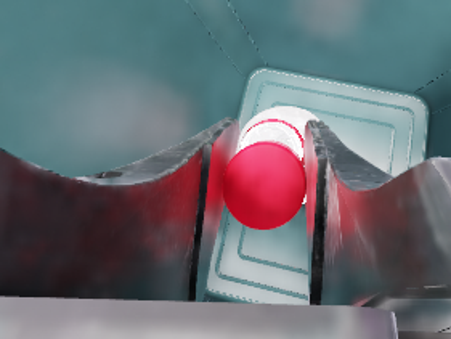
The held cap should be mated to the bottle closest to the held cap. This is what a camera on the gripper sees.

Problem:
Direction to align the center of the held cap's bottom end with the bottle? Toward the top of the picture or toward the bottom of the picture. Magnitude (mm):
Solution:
Up, 11.1 mm
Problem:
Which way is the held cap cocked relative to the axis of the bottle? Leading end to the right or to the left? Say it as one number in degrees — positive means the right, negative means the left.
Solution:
-3
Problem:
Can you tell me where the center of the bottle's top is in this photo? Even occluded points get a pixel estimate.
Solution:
(267, 151)
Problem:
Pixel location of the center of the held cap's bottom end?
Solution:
(267, 179)
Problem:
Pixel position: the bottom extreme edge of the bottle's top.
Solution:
(266, 182)
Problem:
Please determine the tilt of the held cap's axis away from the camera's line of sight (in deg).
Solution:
10°
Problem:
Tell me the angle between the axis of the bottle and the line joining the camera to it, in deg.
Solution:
9°
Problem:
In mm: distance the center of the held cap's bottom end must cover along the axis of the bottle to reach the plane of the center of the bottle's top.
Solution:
Unclear when looking along the axis: roughly 0 to 13 mm. A look from the side would settle it.
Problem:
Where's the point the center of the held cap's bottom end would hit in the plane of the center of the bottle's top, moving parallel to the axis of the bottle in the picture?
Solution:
(269, 179)
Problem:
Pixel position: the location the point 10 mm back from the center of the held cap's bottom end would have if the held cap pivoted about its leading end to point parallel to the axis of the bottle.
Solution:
(263, 181)
